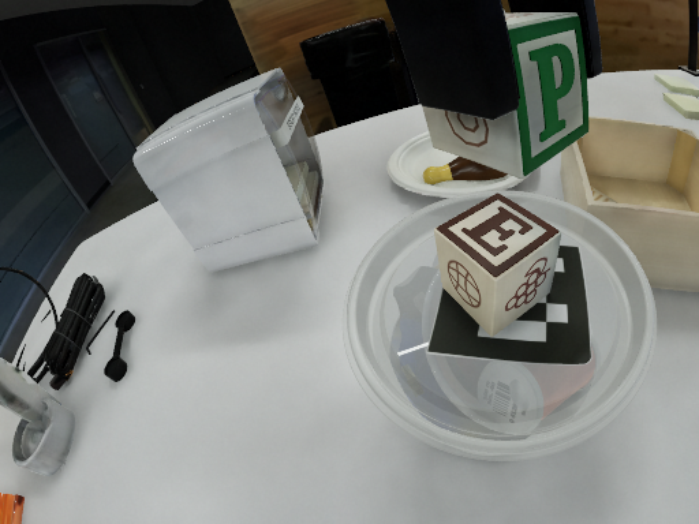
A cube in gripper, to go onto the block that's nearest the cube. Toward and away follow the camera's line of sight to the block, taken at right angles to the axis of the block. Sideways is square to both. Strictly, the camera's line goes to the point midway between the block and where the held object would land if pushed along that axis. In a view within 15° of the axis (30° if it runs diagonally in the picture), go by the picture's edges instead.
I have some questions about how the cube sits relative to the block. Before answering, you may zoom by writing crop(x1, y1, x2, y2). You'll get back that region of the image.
crop(350, 60, 640, 350)
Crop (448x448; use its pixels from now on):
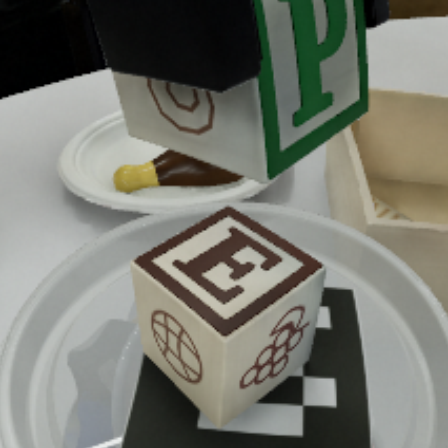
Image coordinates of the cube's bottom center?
(250, 121)
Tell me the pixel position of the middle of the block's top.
(228, 261)
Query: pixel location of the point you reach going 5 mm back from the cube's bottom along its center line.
(246, 92)
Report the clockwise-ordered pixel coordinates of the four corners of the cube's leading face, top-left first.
(126, 136), (237, 79), (371, 113), (267, 188)
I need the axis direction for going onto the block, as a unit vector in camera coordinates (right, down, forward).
[0.29, 0.70, 0.66]
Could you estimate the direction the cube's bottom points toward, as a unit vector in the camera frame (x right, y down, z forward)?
[0.34, 0.71, 0.61]
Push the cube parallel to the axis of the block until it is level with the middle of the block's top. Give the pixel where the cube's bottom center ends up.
(250, 269)
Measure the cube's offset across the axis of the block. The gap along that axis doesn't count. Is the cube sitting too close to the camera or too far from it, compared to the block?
Too close
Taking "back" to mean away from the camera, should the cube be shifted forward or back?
back
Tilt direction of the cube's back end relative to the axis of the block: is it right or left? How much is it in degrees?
4 deg left
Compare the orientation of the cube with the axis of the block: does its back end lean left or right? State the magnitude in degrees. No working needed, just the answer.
4 deg left
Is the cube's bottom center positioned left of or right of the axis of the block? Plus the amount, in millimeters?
5 mm right
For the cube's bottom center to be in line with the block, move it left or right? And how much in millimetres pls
5 mm left
